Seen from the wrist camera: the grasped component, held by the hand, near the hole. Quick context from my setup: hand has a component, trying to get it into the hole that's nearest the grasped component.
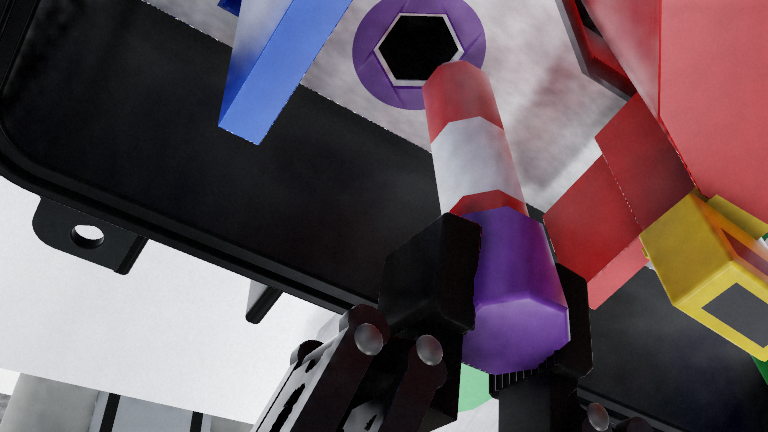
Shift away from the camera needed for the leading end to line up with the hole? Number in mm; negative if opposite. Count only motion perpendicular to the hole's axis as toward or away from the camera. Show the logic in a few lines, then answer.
Leading end at [452, 72], hole at [419, 52]
Gap along the axis ≈ 5.7 mm
Pushed straight in, it lands at [449, 61]
Its miss has a component of 17.2 px farther from the camera
Scale that way ≈ 3.63 px/mm
Offset = 17.2 / 3.63 = 4.7 mm
=> -4.7
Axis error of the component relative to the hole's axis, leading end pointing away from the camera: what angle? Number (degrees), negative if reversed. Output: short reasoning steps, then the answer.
Leading end at [452, 72]
50 mm back along its center line: [481, 203]
If it were straight, that would be at [487, 198]
The difference has a component of 3.9 px farther from the camera
At about 4.02 px/mm, that's 3.9 / 4.02 = 1.0 mm
Its back end leans asin(1.0 / 50) = 1° that way, so its leading end points closer to the camera
=> -1
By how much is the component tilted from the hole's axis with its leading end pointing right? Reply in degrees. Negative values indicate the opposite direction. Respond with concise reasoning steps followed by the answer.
Leading end at [452, 72]
50 mm back along its center line: [481, 203]
If it were straight, that would be at [487, 198]
The difference has a component of 7.1 px left
At about 5.23 px/mm, that's 7.1 / 5.23 = 1.4 mm
Its back end leans asin(1.4 / 50) = 2° that way, so its leading end points right
=> 2
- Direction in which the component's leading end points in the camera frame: [-0.04, -0.65, 0.76]
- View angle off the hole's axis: 28°
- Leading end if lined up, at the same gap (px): [421, 63]
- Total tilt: 2°
